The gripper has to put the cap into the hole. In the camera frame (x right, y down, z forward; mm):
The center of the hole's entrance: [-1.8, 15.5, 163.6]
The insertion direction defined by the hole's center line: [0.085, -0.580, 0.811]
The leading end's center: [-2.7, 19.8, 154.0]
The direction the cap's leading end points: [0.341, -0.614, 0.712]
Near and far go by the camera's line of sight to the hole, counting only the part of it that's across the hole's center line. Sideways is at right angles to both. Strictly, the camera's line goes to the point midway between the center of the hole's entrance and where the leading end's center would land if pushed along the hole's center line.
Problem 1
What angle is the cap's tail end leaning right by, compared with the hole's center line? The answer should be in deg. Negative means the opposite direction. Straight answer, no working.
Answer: -14

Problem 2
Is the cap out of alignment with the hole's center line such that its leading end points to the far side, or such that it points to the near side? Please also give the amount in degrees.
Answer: near side, 7 degrees

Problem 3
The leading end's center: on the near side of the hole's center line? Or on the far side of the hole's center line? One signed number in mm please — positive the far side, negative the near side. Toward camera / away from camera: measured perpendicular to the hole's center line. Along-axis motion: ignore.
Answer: -2

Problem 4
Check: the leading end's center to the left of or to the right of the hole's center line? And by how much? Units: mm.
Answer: 0 mm
